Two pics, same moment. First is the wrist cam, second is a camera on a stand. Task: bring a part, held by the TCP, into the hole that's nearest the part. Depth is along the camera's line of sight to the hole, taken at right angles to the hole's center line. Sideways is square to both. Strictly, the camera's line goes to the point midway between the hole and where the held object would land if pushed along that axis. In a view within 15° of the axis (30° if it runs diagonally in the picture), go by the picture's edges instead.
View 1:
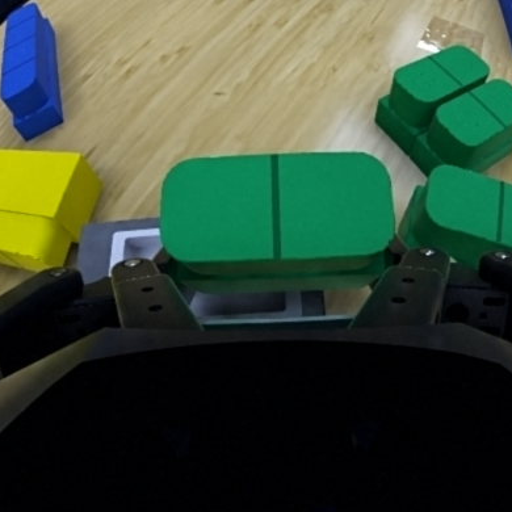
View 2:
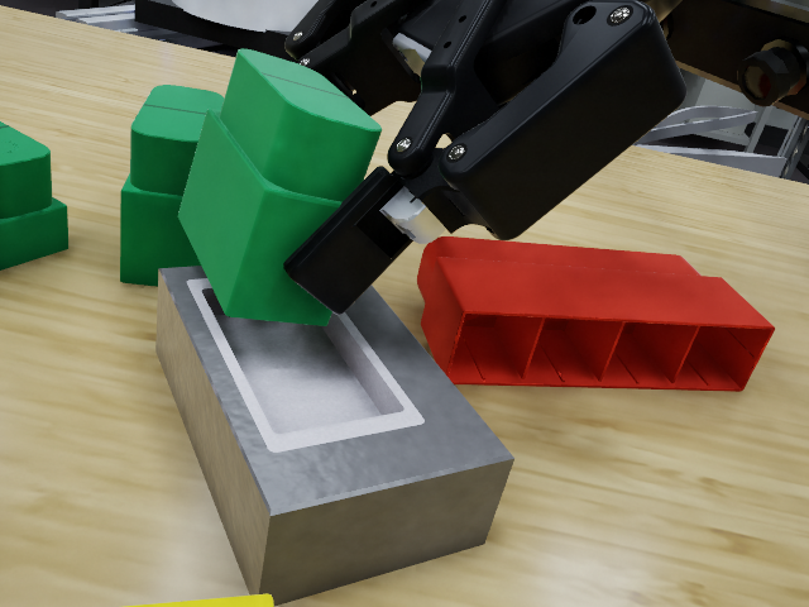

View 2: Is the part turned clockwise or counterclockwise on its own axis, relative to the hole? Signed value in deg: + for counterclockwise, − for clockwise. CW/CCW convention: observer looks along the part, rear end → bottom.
-2.0
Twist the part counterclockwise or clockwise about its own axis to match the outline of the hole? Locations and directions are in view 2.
Counterclockwise
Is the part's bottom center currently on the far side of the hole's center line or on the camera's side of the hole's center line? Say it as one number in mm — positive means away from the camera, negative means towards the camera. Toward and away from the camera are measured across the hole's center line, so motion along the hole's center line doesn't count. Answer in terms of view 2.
30
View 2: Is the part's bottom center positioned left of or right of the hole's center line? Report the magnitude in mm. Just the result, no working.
Left, 17 mm
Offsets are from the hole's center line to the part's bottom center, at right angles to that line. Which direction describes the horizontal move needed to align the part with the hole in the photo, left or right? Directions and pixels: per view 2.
Right
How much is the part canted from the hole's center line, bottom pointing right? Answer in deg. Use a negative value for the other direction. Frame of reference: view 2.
-10.6
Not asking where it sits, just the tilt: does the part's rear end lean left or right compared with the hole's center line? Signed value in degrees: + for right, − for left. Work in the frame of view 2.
10.6
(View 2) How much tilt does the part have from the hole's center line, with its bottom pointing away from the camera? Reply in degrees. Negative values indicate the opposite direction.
-5.1
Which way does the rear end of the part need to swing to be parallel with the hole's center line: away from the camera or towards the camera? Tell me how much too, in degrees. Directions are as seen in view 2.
Towards, 5.1°
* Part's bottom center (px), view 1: [281, 251]
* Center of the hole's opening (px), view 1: [198, 272]
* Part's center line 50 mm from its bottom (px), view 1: [277, 213]
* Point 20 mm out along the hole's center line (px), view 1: [186, 253]
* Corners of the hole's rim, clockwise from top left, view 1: [124, 237], [280, 225], [286, 311], [118, 319]
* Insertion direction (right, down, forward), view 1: [0.02, 0.42, 0.91]
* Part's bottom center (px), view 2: [247, 267]
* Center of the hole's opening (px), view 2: [296, 345]
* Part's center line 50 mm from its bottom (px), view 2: [297, 115]
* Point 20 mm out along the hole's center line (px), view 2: [304, 285]
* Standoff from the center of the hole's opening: 6 mm
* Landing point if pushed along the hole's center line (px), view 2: [246, 285]
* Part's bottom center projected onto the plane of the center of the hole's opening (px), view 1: [282, 257]
